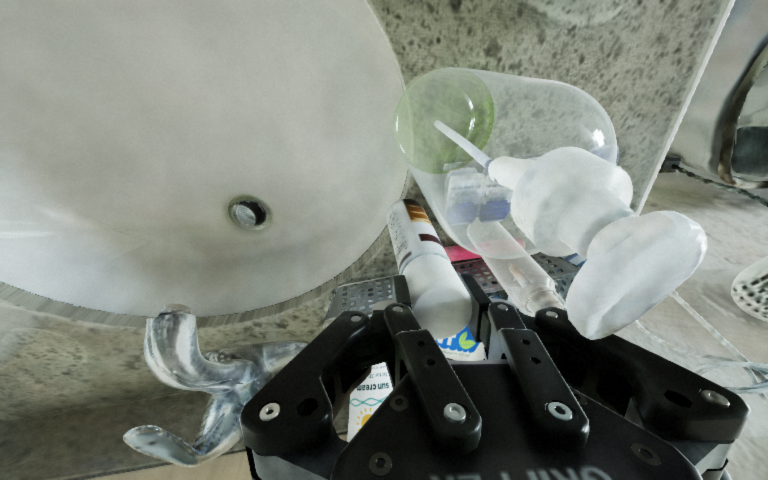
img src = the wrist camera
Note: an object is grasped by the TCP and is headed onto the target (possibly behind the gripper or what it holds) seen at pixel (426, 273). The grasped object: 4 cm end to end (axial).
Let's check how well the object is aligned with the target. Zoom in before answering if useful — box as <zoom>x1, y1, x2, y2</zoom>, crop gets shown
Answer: <zoom>330, 180, 480, 330</zoom>
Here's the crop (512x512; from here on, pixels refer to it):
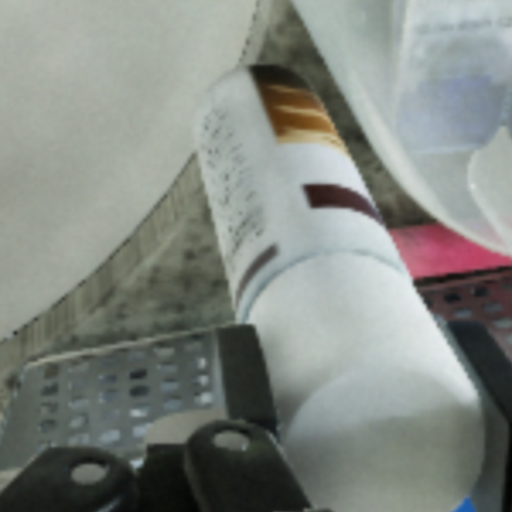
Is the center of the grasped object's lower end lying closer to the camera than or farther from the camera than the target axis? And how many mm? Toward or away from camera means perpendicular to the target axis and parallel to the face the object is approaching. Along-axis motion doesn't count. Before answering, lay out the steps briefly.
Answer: Leading end at (335, 338), target at (328, 320)
Gap along the axis ≈ 5.4 mm
Pushed straight on, it lands at (328, 319)
Its miss has a component of 0.4 px closer to the camera
Scale that way ≈ 3.84 px/mm
Offset = 0.4 / 3.84 = 0.1 mm
=> Closer, 0.1 mm
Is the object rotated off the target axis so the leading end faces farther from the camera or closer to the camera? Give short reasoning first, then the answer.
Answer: Leading end at (335, 338)
30 mm back along its center line: (365, 419)
If it were straight, that would be at (379, 461)
The difference has a component of 37.0 px closer to the camera
At about 4.16 px/mm, that's 37.0 / 4.16 = 8.9 mm
Its rear end leans asin(8.9 / 30) = 17° that way, so its leading end points farther from the camera
=> Farther
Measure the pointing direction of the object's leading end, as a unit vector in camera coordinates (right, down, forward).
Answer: [-0.01, -0.30, 0.96]
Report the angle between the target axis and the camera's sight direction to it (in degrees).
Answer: 43°
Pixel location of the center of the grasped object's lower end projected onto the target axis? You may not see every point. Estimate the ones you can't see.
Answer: (335, 338)
